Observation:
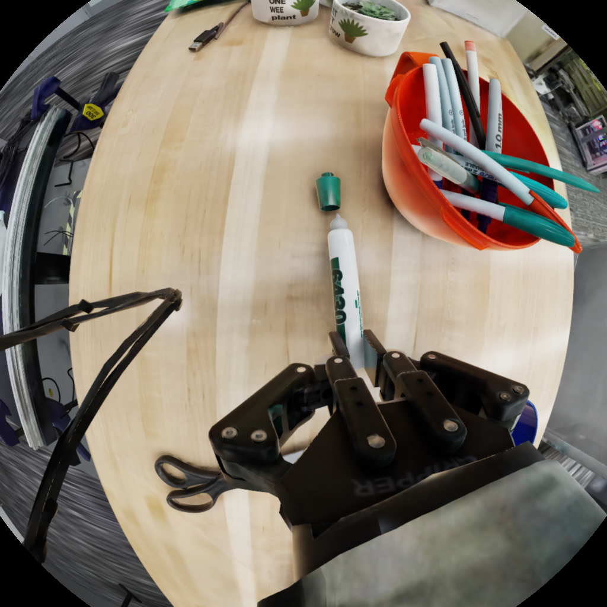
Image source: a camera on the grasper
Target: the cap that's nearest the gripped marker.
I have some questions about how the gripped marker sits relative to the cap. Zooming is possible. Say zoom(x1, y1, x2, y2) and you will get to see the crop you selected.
zoom(280, 180, 380, 280)
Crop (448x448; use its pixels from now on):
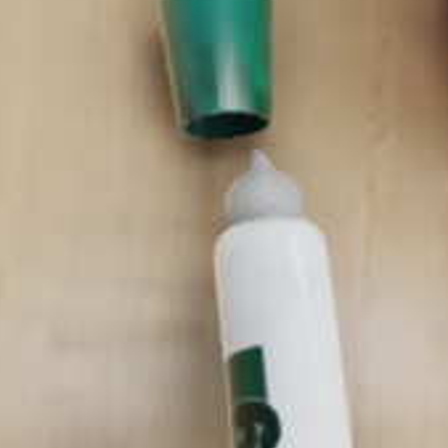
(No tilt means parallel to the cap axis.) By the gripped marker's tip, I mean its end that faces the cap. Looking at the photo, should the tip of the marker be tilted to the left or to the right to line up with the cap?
To the right.
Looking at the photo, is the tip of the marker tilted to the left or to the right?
To the left.
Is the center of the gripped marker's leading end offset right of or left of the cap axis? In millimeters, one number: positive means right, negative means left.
4.7
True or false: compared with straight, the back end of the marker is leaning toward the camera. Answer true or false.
true
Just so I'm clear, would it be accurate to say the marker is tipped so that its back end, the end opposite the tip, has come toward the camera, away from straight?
Yes
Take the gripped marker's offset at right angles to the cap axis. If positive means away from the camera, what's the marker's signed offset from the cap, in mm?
-4.3 mm
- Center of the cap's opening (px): [226, 125]
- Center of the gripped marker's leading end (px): [257, 150]
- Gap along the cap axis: 5.9 mm
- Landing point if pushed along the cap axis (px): [254, 115]
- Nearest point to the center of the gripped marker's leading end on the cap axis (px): [229, 160]
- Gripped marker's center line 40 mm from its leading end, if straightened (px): [276, 401]
